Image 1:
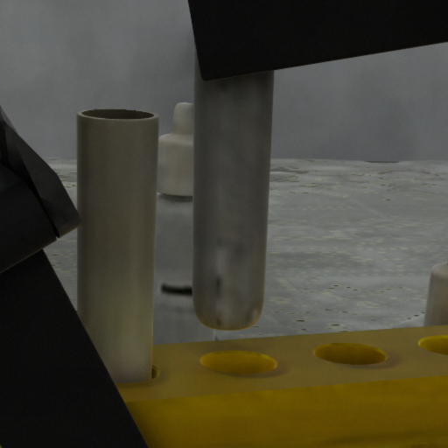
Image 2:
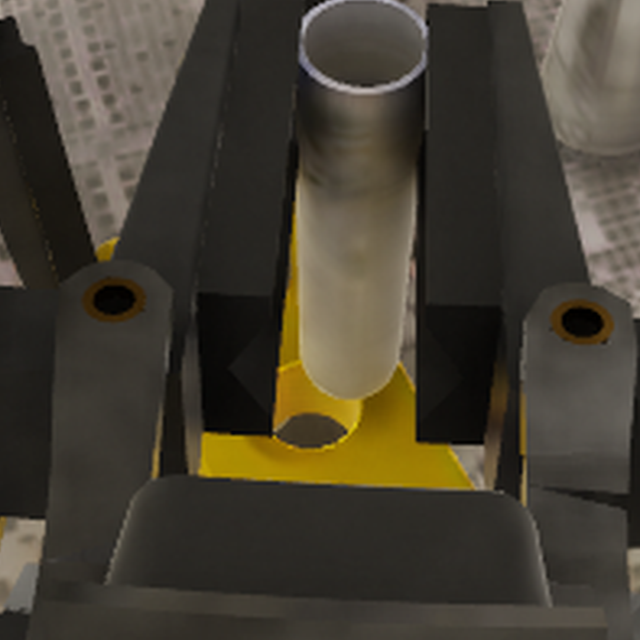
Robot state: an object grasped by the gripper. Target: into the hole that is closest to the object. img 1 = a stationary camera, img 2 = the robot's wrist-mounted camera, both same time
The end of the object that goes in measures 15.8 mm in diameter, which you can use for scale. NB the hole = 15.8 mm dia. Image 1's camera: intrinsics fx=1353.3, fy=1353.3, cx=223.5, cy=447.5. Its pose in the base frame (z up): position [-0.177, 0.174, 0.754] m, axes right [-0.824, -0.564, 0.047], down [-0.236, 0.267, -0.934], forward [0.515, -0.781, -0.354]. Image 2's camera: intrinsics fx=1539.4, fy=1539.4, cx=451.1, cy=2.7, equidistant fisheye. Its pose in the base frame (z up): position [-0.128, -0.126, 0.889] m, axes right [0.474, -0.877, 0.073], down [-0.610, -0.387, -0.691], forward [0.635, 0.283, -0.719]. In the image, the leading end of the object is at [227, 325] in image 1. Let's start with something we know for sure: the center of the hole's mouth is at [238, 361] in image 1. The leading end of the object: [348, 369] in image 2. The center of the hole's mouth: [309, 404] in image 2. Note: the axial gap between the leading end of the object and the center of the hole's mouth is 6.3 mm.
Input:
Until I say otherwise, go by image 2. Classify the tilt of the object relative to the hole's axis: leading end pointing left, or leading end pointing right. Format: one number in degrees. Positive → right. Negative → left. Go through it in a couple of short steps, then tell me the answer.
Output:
Leading end at [348, 369]
50 mm back along its center line: [357, 175]
If it were straight, that would be at [356, 182]
The difference has a component of 1.2 px right
At about 7.44 px/mm, that's 1.2 / 7.44 = 0.2 mm
Its back end leans asin(0.2 / 50) = 0° that way
=> 0
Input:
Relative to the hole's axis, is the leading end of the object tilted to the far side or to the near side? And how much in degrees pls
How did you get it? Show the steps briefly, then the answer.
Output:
If it were straight, the object would be seen about 30° from end-on
It's seen about 32° from end-on
Its back end leans 32 - 30 = 2° to the far side, so its leading end points to the near side
=> 2° to the near side
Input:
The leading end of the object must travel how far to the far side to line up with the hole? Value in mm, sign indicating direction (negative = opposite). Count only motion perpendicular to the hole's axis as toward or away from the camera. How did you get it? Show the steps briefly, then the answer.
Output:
Image 2: leading end at [348, 369], hole at [309, 404]
Image 1: leading end at [227, 325], hole at [238, 361]
Let g be the gap along the axis, d the offset away from image 2's camera, and s the offset to the right in image 2
s ≈ 6.2 mm
In image 2 it looks 5.7 mm out along the axis: 0.48 g + 0.88 d - 0.02 s = 5.7
In image 1 it looks 7.9 mm out along the axis: 0.96 g + 0.01 d + 0.29 s = 7.9
Solving: g = 6.3 mm, d = 3.2 mm
=> -3.2
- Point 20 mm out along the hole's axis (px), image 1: [243, 271]
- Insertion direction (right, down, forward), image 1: [-0.05, 0.93, 0.35]
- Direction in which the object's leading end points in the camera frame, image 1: [-0.02, 0.94, 0.35]
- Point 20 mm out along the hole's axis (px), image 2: [309, 341]
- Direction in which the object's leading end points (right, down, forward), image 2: [-0.08, 0.71, 0.70]
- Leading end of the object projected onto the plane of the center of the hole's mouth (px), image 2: [348, 388]
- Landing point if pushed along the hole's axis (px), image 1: [226, 352]
